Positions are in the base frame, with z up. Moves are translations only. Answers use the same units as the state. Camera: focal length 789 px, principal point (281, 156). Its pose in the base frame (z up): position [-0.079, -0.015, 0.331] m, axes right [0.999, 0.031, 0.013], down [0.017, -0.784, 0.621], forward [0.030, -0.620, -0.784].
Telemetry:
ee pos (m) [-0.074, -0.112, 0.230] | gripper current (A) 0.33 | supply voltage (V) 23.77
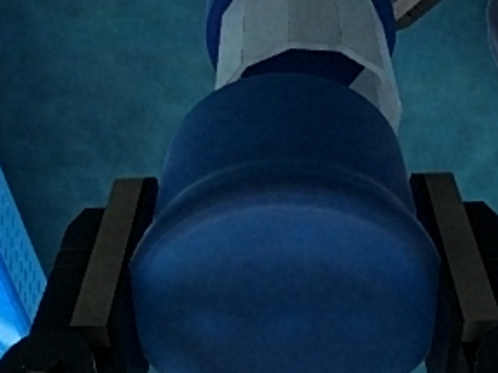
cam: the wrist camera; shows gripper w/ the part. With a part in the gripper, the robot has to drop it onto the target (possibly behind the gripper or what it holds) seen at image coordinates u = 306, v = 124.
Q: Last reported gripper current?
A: 0.33 A
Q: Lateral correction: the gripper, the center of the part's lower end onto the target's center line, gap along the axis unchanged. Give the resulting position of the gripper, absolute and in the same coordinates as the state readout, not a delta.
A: [-0.069, -0.112, 0.230]
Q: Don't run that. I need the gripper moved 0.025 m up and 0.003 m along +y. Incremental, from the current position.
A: [0.000, 0.003, 0.025]
